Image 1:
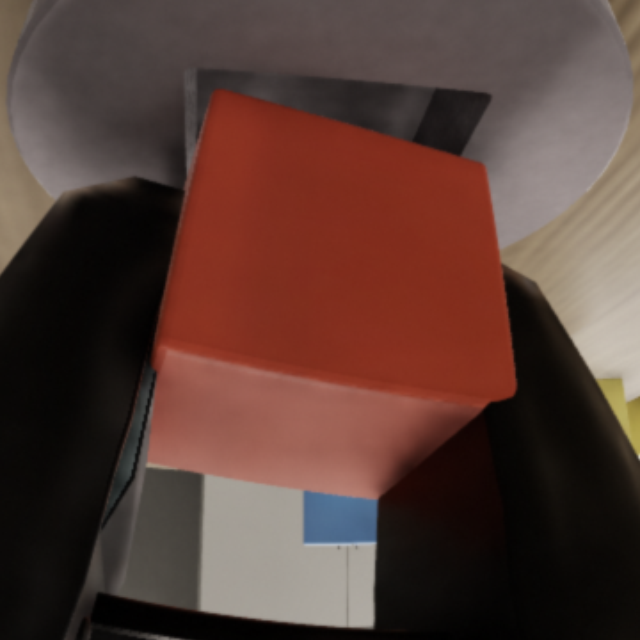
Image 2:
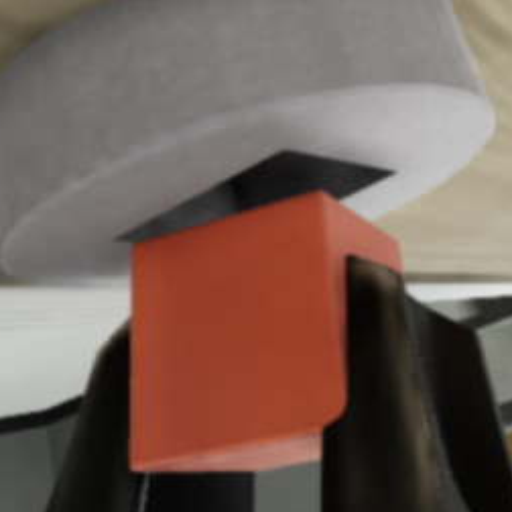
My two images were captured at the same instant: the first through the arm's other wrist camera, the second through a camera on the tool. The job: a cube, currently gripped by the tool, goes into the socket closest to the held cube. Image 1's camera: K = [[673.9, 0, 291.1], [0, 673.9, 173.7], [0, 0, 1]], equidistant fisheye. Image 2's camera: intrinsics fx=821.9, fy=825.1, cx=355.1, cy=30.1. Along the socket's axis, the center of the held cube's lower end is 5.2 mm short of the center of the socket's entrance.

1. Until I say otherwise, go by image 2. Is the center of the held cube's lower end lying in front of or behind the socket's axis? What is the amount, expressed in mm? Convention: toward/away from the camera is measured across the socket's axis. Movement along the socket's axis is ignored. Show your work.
Image 2: leading end at [272, 241], socket at [262, 204]
Image 1: leading end at [312, 210], socket at [321, 165]
Let g be the gap along the axis, d the offset away from image 2's camera, and s the offset to the right in image 2
s ≈ 0.1 mm
In image 2 it looks 5.5 mm out along the axis: 0.96 g + 0.27 d = 5.5
In image 1 it looks -1.1 mm across the axis (right is positive): -0.69 d + 0.73 s = -1.1
Solving: g = 5.3 mm, d = 1.7 mm
Final answer: 1.7 mm behind
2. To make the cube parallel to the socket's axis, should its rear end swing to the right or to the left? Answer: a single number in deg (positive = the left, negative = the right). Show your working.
Leading end at [272, 241]
20 mm back along its center line: [285, 387]
If it were straight, that would be at [309, 383]
The difference has a component of 24.8 px to the left
At about 7.53 px/mm, that's 24.8 / 7.53 = 3.3 mm
Its rear end leans asin(3.3 / 20) = 9° that way, so its leading end points to the right
Final answer: -9
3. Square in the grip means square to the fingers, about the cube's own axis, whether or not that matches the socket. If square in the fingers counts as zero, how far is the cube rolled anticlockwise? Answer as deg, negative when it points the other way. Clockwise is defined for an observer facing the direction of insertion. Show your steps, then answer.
Across its leading end, its midline runs from [187, 265] to [364, 215]
Square in the fingers, that would run from [192, 266] to [359, 213]
So it's rolled about 6° clockwise
Final answer: -6
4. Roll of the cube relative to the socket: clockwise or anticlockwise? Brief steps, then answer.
Across its leading end, its midline runs from [187, 265] to [364, 215]
Matched to the socket, that would run from [197, 268] to [355, 211]
So it's rolled about 10° clockwise
Final answer: clockwise
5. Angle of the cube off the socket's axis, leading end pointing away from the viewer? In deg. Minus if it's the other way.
5
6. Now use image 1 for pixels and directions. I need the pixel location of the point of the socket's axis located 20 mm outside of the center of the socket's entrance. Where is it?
[324, 329]
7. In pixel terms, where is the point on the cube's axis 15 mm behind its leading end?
[304, 324]
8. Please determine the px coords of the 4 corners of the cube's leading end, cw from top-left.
[214, 82], [488, 161], [381, 299], [166, 249]
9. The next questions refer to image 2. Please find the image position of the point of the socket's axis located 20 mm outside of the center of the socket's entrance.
[298, 343]
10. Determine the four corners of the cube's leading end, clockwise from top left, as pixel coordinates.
[128, 242], [321, 186], [399, 239], [235, 283]
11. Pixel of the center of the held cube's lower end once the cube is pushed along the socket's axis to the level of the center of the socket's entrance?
[264, 207]
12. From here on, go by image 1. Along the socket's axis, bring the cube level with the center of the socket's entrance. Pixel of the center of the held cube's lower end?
[312, 171]
